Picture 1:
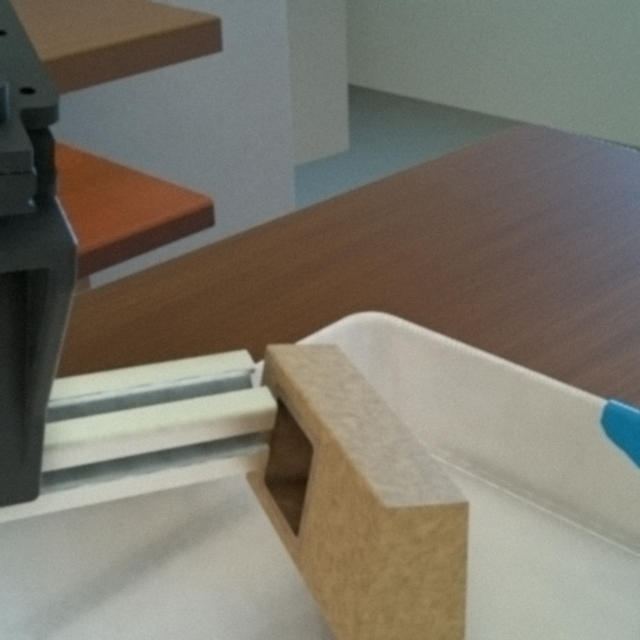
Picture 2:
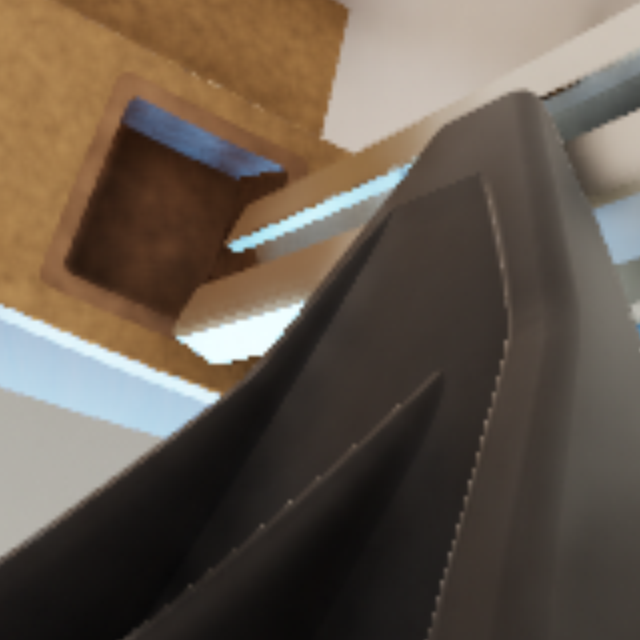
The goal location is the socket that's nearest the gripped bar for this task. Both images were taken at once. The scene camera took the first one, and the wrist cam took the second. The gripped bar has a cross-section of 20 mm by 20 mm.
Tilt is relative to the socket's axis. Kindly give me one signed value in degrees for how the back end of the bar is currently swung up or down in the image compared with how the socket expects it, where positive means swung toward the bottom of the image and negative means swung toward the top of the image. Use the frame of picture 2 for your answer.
-7°
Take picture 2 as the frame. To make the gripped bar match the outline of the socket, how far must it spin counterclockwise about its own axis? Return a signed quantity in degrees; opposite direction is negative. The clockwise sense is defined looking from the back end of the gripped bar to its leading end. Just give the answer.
13
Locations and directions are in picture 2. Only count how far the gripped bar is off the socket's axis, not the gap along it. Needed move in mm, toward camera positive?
10.0 mm
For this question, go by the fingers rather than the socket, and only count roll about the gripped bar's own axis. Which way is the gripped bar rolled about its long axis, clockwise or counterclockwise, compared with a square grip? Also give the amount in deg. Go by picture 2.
Clockwise, 1 degree
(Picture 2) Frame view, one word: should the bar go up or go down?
up
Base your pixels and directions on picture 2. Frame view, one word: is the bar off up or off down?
down
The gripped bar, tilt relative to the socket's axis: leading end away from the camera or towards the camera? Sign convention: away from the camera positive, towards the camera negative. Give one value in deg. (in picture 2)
1
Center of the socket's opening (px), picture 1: [287, 465]
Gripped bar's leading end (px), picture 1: [255, 409]
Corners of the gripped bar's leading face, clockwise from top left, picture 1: [245, 347], [277, 406], [266, 470], [235, 411]
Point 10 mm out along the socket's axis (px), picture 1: [244, 468]
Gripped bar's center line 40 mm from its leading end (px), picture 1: [81, 440]
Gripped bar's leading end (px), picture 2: [276, 311]
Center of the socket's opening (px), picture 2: [181, 219]
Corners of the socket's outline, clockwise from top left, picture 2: [131, 93], [291, 171], [231, 342], [60, 269]
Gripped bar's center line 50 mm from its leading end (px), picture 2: [527, 233]
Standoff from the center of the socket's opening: 3.7 mm
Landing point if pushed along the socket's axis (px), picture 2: [262, 311]
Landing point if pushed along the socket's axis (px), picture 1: [270, 408]
